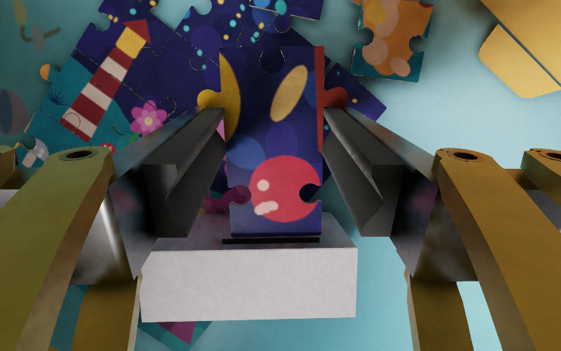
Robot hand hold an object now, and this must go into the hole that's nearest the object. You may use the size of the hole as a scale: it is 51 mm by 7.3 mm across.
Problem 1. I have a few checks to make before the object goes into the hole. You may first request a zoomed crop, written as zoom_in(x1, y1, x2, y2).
zoom_in(140, 0, 460, 320)
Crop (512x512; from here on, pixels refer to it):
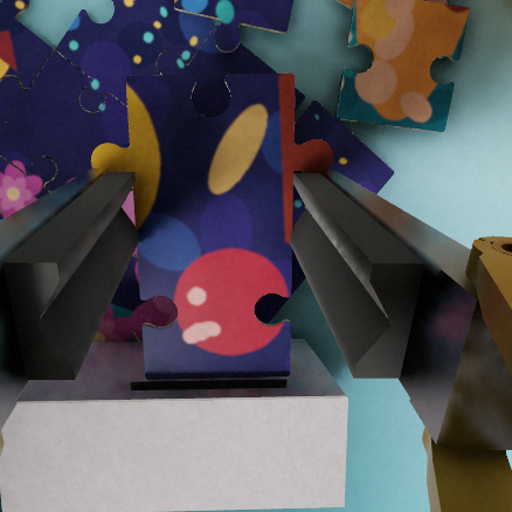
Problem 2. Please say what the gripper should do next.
Tilt the object's back end 5 deg farther from the camera, pivoting on its leading end. Shift the object 3 mm left. Then slide it straight in.
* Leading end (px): (217,376)
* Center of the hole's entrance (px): (208,384)
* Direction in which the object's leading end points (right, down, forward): [0.02, 0.97, 0.23]
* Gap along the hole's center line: 2 mm
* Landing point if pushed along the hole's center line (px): (217,384)
